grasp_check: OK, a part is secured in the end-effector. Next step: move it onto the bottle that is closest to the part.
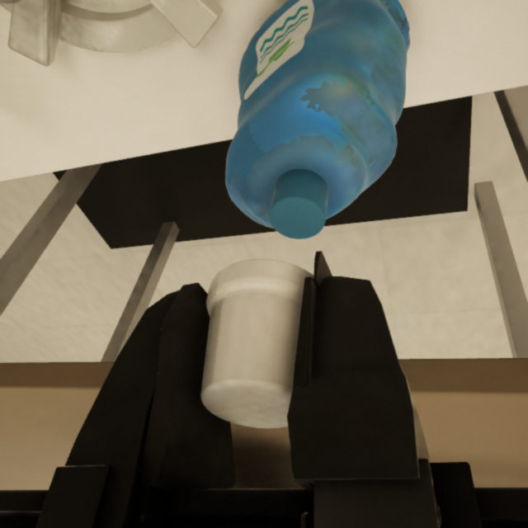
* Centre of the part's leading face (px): (268,297)
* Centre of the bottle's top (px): (296,219)
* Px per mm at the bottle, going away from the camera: 2.7
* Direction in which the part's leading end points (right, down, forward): [0.11, -0.74, 0.66]
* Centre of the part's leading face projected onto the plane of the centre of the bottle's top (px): (287,197)
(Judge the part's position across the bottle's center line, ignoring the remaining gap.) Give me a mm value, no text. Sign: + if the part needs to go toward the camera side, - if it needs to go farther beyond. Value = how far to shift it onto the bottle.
-7.3
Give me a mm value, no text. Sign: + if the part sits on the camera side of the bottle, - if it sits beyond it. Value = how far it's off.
7.3
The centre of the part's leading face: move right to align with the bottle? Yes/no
Yes
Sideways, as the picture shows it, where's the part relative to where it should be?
Too far left
